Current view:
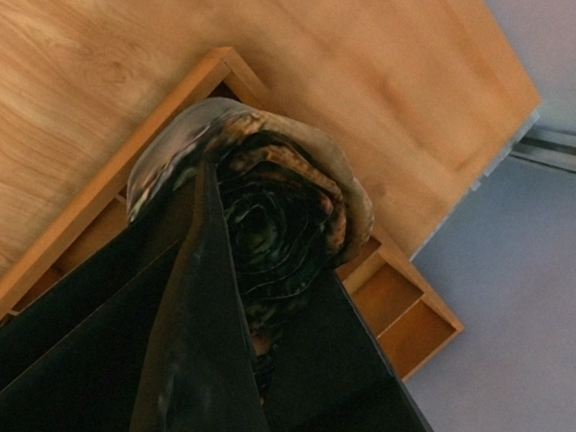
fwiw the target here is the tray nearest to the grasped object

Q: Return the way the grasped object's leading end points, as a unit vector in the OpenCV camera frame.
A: [-0.29, -0.36, 0.89]
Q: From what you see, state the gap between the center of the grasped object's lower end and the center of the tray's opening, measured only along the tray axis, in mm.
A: 3.1 mm
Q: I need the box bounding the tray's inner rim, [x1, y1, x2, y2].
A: [116, 69, 322, 269]
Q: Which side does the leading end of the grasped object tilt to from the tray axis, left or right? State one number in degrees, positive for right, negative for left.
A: 0
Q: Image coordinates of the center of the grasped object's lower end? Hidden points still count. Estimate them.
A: (216, 185)
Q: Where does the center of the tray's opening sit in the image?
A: (229, 183)
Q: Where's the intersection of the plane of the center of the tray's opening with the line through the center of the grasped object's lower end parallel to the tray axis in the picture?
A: (215, 183)
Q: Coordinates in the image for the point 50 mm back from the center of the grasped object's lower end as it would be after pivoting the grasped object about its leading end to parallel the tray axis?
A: (249, 235)
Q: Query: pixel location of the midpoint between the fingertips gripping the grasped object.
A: (287, 220)
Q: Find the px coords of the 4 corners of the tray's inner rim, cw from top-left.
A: (231, 69), (322, 174), (227, 269), (116, 193)
